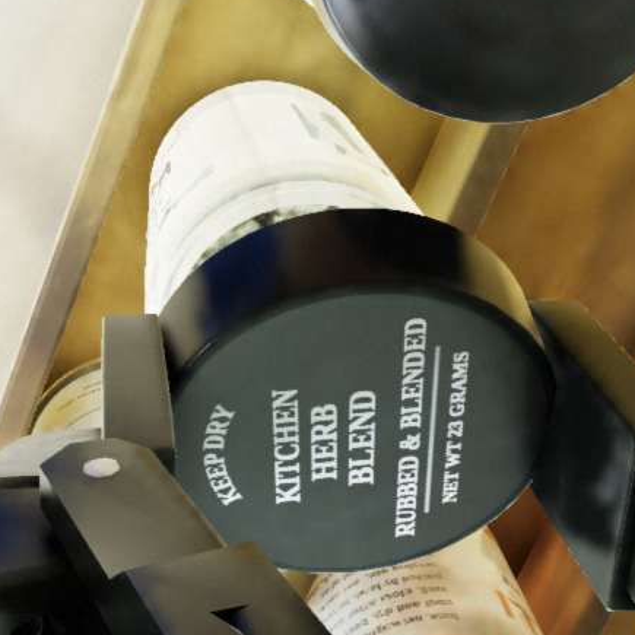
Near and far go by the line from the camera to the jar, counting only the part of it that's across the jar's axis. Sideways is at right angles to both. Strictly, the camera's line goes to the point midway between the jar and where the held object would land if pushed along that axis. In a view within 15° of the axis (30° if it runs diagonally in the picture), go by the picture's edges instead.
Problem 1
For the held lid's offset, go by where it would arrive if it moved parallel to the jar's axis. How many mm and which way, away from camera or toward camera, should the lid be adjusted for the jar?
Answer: 3.3 mm away from the camera.
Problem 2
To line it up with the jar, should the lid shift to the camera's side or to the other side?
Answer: the other side
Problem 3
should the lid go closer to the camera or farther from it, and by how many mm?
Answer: farther from the camera, 3.3 mm
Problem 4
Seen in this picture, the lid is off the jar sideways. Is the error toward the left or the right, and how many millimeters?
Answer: Toward the right, 2.3 mm
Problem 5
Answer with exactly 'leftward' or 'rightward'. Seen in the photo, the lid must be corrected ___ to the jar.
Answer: leftward
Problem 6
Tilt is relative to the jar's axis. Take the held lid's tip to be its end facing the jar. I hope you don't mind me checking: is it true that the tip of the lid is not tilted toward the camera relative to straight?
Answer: No
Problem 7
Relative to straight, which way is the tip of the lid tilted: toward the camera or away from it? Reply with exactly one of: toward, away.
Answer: toward
